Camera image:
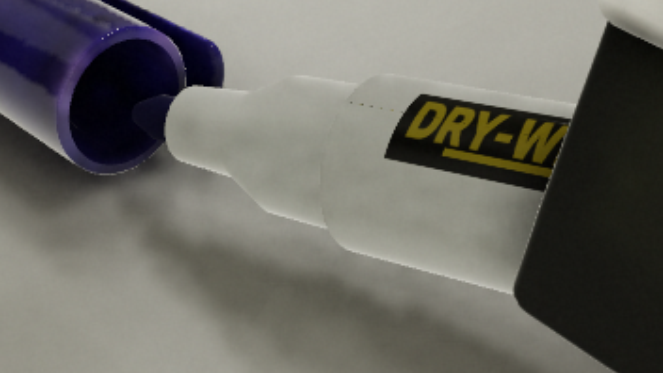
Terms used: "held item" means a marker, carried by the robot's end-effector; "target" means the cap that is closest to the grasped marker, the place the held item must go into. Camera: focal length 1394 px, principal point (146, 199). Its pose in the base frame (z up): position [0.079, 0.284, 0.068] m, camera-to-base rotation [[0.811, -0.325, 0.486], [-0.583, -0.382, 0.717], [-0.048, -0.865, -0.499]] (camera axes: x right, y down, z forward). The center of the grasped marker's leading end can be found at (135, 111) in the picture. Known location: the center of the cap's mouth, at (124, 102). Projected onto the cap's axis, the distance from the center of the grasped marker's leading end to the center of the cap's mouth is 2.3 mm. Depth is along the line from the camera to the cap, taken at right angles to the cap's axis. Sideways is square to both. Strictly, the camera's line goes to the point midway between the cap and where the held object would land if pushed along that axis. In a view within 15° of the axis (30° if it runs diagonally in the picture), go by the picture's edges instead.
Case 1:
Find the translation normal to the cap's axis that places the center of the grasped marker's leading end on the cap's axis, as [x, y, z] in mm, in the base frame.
[0.4, 0.0, 0.0]

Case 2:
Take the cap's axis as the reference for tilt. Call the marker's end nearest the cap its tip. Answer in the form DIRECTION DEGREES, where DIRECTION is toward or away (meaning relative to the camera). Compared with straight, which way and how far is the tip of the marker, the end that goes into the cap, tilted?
toward 3

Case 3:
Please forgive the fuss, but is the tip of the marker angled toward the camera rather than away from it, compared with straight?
Yes

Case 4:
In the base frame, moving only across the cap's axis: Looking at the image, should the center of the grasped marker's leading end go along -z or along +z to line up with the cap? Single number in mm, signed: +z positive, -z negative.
0.0

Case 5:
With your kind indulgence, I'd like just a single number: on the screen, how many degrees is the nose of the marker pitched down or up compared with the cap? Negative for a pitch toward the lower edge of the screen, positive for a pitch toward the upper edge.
-13°

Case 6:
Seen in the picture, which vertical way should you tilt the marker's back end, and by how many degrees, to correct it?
Down, 13°

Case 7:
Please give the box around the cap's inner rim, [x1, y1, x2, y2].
[68, 38, 177, 165]

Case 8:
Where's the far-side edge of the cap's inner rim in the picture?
(167, 127)

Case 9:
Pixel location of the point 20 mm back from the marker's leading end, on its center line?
(296, 146)

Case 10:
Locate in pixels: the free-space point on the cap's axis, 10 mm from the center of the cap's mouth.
(186, 138)

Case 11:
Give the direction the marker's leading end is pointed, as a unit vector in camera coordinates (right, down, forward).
[-0.71, -0.19, 0.68]

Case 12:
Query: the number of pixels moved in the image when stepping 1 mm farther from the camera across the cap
7.6

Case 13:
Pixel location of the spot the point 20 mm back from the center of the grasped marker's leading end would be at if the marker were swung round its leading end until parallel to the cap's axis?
(268, 189)

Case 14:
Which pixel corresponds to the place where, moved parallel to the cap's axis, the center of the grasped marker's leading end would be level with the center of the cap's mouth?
(121, 103)

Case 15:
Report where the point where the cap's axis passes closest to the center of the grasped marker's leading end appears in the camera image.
(138, 110)
